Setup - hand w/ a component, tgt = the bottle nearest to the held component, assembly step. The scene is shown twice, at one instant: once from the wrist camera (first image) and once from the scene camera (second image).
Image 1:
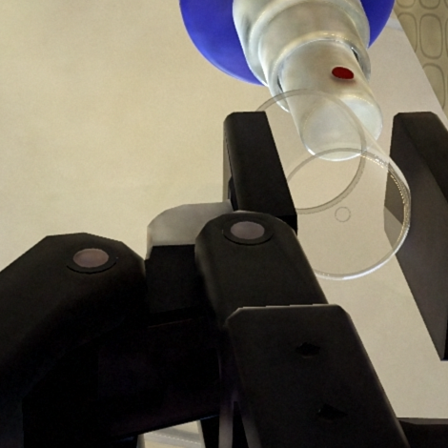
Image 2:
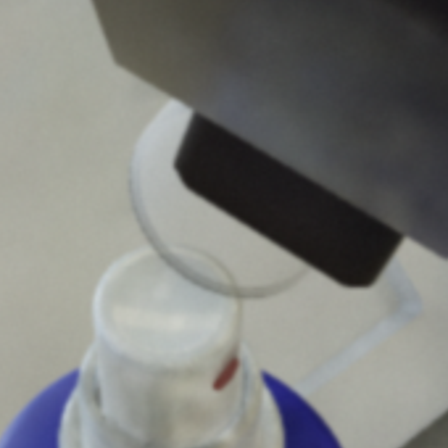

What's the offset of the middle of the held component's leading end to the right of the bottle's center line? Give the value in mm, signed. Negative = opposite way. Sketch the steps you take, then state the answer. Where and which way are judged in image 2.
Leading end at (231, 196), bottle at (168, 301)
Gap along the axis ≈ 9.3 mm
Pushed straight on, it lands at (228, 245)
Its miss has a component of 58.4 px right
Scale that way ≈ 9.24 px/mm
Offset = 58.4 / 9.24 = 6.3 mm
=> 6.3
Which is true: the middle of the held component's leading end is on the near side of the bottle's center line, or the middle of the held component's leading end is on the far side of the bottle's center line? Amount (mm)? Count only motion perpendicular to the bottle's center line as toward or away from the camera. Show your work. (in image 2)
Image 2: leading end at (231, 196), bottle at (168, 301)
Image 1: leading end at (302, 151), bottle at (342, 129)
Let g be the gap along the axis, d the offset away from image 2's camera, and s the offset to the right in image 2
s ≈ 6.3 mm
In image 2 it looks 11.1 mm out along the axis: 0.52 g + 0.85 d - 0.03 s = 11.1
In image 1 it looks -8.1 mm across the axis (right is positive): -1.0 d - 0.08 s = -8.1
Solving: g = 9.3 mm, d = 7.6 mm
=> 7.6 mm to the far side
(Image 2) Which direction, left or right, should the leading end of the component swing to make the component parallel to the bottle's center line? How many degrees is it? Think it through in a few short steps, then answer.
Leading end at (231, 196)
10 mm back along its center line: (269, 156)
If it were straight, that would be at (234, 140)
The difference has a component of 35.8 px right
At about 9.91 px/mm, that's 35.8 / 9.91 = 3.6 mm
Its back end leans asin(3.6 / 10) = 21° that way, so its leading end points left
=> 21° right
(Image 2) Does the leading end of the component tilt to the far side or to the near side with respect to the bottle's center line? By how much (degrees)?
8° to the far side
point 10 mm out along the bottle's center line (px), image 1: (354, 161)
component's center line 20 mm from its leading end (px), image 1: (322, 182)
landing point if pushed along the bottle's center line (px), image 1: (293, 122)
